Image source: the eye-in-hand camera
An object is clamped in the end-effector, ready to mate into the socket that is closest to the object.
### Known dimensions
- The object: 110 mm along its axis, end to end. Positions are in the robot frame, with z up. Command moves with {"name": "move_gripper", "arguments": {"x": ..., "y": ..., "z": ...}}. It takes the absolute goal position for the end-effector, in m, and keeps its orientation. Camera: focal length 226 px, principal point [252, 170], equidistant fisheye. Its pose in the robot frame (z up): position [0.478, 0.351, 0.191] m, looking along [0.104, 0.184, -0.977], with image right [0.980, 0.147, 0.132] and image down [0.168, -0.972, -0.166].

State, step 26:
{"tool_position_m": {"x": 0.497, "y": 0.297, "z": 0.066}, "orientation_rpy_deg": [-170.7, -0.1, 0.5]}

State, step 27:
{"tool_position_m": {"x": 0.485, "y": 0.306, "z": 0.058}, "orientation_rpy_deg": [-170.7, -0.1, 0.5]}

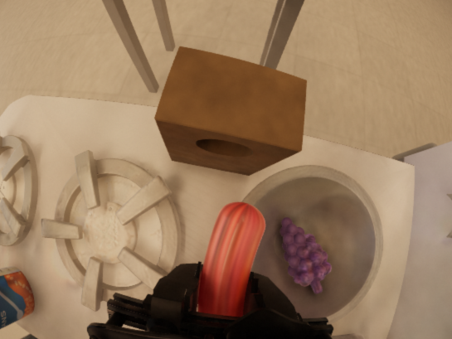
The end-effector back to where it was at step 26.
{"name": "move_gripper", "arguments": {"x": 0.497, "y": 0.297, "z": 0.066}}

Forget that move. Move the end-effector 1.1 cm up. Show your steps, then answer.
Now at {"x": 0.485, "y": 0.306, "z": 0.058}
Move by {"x": 0.000, "y": 0.000, "z": 0.011}
x: 0.485 + 0.000 = 0.485
y: 0.306 + 0.000 = 0.306
z: 0.058 + 0.011 = 0.069
So: {"name": "move_gripper", "arguments": {"x": 0.485, "y": 0.306, "z": 0.069}}
